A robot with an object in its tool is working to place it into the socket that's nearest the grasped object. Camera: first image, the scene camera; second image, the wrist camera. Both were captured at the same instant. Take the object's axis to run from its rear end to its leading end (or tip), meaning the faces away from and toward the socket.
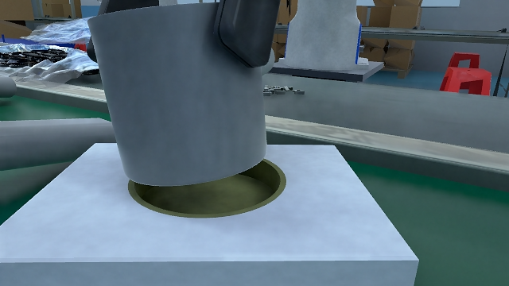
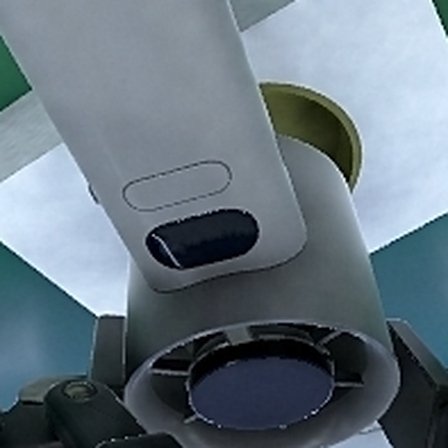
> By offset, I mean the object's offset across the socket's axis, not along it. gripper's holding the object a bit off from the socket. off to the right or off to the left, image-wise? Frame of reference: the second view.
to the left
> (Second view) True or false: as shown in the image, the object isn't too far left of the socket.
False
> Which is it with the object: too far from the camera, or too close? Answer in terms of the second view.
Too far from the camera, 2 mm.
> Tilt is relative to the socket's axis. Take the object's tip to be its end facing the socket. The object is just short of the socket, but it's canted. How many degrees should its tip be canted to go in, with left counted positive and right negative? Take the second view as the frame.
+8°
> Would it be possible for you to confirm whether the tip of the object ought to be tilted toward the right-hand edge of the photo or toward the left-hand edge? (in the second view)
It ought to be tilted toward the left-hand edge.
